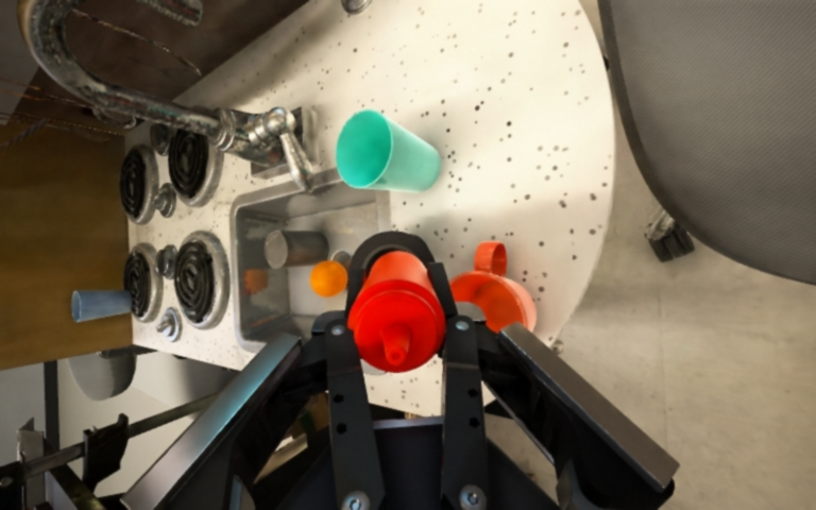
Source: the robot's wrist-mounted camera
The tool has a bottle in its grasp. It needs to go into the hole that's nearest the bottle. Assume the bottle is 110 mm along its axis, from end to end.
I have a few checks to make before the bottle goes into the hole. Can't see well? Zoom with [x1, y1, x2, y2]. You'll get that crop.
[310, 210, 490, 390]
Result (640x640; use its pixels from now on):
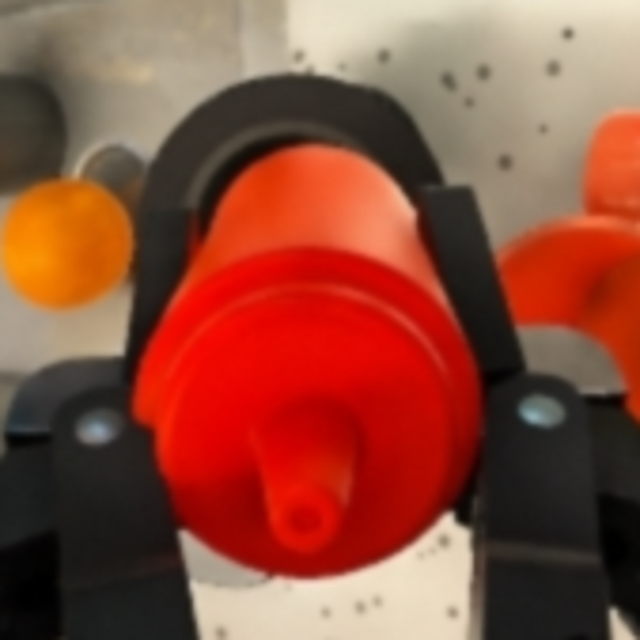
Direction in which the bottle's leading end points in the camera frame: [-0.09, -0.15, 0.98]
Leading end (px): (314, 244)
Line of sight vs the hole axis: 5.6°
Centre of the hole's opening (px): (295, 232)
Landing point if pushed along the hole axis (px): (309, 235)
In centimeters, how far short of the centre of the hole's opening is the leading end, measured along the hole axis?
Can't tell exactly when looking along the axis: about 1.30 to 3.70 cm. A side view would help.
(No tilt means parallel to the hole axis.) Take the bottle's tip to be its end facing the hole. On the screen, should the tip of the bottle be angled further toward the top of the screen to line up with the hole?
No
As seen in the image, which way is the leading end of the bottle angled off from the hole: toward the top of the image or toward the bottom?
top
